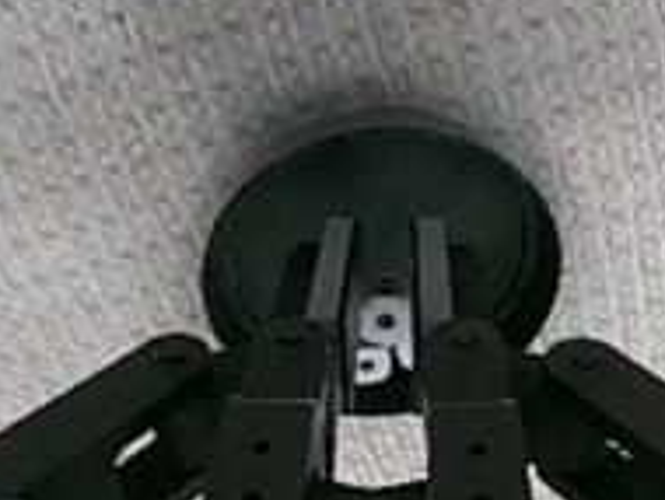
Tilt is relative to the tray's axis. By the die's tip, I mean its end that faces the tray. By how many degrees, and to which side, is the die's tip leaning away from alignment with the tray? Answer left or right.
7 degrees, right
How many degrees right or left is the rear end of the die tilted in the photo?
7° left.
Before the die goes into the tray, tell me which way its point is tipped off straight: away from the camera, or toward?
Away
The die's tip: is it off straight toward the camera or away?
Away, by 12°.
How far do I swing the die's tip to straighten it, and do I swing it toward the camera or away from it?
12°, toward the camera
